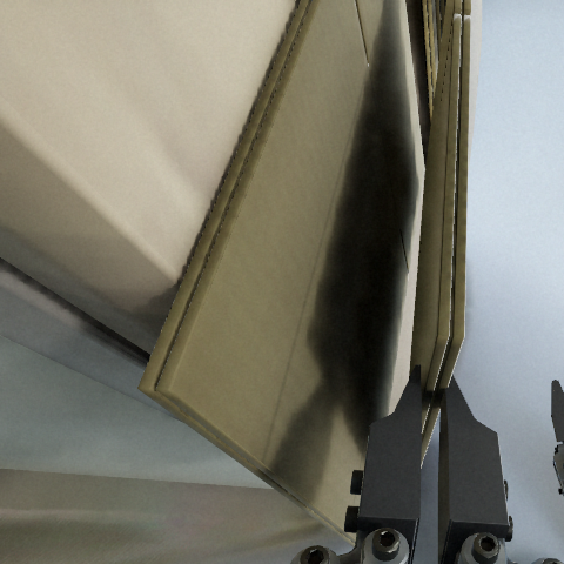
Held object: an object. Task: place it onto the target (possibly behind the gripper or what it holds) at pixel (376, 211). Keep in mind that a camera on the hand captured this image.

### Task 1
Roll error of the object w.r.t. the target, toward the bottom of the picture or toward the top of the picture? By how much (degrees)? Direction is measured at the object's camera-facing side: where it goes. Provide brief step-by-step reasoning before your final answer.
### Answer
Across its leading end, its midline runs from (410, 441) to (436, 77)
Matched to the target, that would run from (410, 441) to (436, 78)
So it's rolled about 0°
Final answer: 0 degrees
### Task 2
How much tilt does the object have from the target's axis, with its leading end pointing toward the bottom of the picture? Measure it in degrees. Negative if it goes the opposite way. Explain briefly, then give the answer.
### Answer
Leading end at (426, 219)
10 mm back along its center line: (447, 221)
If it were straight, that would be at (447, 219)
The difference has a component of 1.5 px toward the bottom of the picture
At about 2.14 px/mm, that's 1.5 / 2.14 = 0.7 mm
Its back end leans asin(0.7 / 10) = 4° that way, so its leading end points toward the top of the picture
Final answer: -4
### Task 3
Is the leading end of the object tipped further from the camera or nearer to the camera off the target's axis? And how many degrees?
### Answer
9 degrees nearer
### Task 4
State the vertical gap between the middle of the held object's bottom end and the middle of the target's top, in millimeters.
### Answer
24.7
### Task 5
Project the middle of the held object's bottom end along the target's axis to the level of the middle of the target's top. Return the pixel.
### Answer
(374, 217)
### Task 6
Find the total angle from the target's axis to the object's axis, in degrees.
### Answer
10
